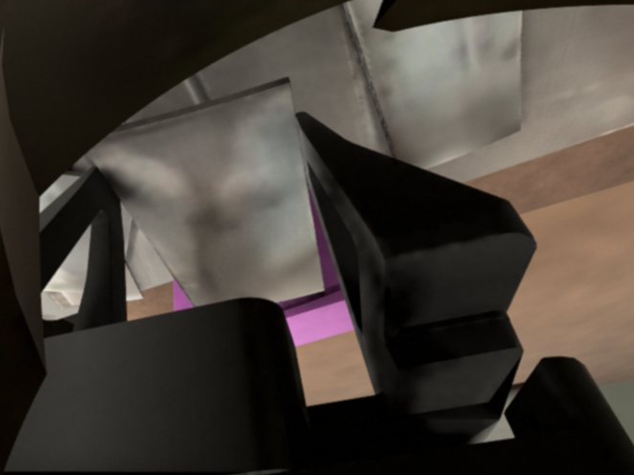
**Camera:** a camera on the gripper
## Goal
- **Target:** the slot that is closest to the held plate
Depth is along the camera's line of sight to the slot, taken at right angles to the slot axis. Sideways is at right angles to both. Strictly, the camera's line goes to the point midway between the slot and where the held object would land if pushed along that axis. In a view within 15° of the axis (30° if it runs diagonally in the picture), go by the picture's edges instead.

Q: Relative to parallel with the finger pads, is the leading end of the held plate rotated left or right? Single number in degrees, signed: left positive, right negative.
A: 0
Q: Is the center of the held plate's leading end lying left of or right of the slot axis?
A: Left
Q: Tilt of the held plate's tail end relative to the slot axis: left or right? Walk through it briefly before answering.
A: Leading end at (260, 302)
50 mm back along its center line: (235, 242)
If it were straight, that would be at (209, 252)
The difference has a component of 25.0 px right
At about 2.58 px/mm, that's 25.0 / 2.58 = 9.7 mm
Its tail end leans asin(9.7 / 50) = 11° that way, so its leading end points left
=> Right
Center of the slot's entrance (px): (281, 306)
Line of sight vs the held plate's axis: 29°
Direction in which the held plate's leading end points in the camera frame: [0.25, 0.58, 0.78]
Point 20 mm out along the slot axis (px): (266, 290)
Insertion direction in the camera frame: [0.45, 0.50, 0.74]
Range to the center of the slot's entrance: 22.8 cm
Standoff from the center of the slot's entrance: 18.0 mm
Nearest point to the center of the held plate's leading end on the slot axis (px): (267, 292)
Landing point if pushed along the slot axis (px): (274, 316)
